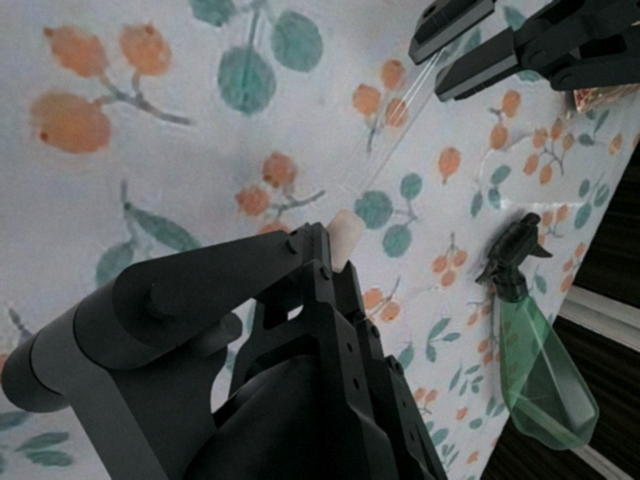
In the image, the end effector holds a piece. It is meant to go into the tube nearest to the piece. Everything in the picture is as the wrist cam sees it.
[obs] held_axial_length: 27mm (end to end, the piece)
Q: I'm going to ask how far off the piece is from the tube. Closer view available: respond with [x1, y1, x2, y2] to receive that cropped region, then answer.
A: [300, 150, 430, 280]
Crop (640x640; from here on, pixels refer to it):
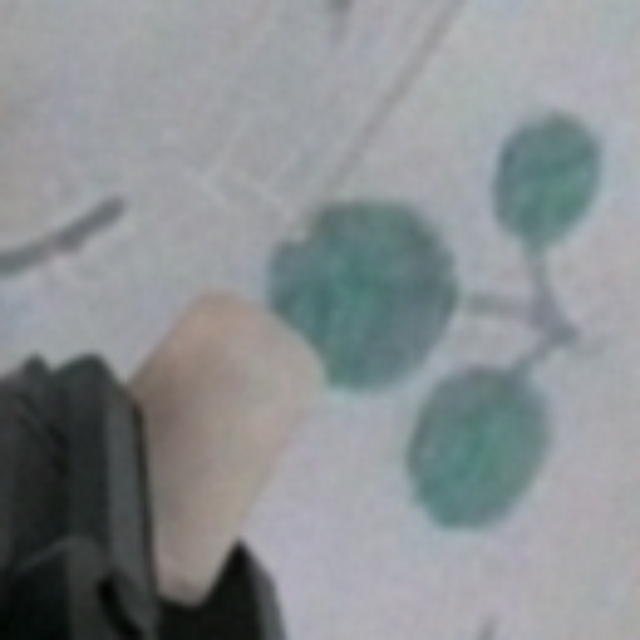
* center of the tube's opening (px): (230, 193)
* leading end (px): (260, 338)
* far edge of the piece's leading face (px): (241, 360)
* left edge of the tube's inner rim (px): (165, 150)
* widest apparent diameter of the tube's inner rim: 156 px
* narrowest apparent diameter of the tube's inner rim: 29 px
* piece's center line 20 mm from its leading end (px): (155, 493)
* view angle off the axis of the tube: 79.4°
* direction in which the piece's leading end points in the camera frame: [0.55, -0.79, 0.27]
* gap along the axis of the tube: 12.7 mm
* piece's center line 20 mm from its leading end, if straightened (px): (151, 498)
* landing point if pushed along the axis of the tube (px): (329, 237)
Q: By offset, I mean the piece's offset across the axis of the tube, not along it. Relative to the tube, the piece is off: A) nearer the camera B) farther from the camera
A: A
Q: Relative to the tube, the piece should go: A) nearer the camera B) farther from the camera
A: B
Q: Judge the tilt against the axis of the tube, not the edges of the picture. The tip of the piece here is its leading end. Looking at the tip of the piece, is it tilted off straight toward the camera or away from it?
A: Away
